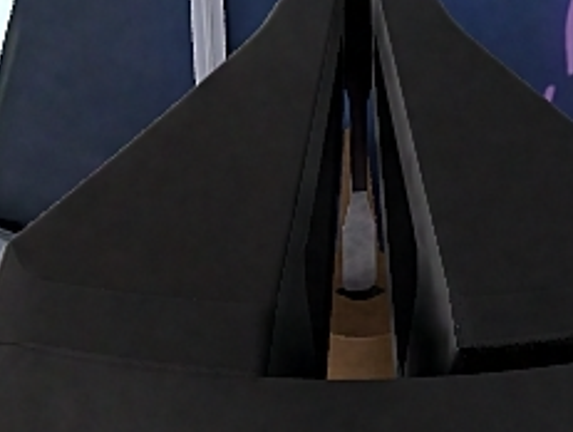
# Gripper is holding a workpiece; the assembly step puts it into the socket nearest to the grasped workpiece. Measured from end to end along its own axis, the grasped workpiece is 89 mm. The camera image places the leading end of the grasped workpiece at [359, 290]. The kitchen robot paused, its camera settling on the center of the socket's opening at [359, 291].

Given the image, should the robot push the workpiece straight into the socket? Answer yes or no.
Yes. It's lined up and straight, so slide it straight in.
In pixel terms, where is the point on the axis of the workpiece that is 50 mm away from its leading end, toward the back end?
[357, 68]
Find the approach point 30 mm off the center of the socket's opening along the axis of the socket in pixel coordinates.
[360, 168]
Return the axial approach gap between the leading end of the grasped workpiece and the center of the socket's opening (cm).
0.01 cm
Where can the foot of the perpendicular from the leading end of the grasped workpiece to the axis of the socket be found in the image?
[359, 290]
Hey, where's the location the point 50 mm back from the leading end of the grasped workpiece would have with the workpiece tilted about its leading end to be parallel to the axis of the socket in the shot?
[360, 67]
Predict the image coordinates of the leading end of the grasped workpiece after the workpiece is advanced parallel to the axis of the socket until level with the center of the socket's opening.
[359, 290]
